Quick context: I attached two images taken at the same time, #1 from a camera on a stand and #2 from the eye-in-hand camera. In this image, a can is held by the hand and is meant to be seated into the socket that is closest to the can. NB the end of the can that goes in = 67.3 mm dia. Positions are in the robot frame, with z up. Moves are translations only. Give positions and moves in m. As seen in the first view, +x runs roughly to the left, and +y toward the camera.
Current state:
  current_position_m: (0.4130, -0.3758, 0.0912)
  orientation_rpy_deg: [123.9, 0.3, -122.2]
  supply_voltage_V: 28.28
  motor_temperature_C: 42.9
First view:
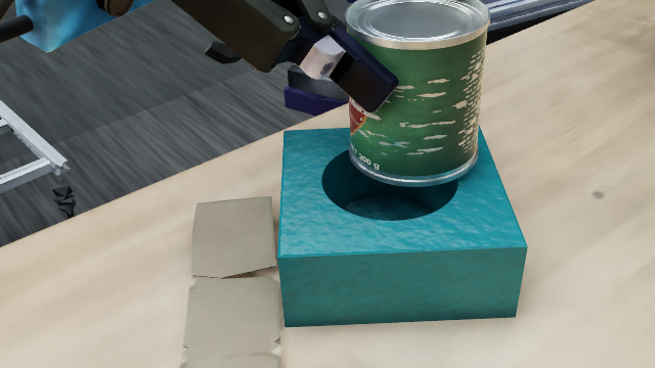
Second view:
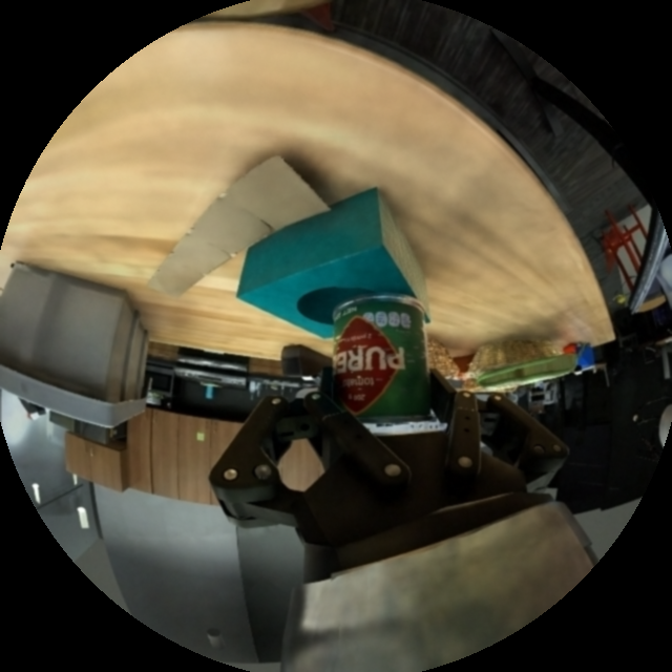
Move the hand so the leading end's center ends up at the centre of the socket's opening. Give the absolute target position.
(0.4273, -0.3548, 0.0891)
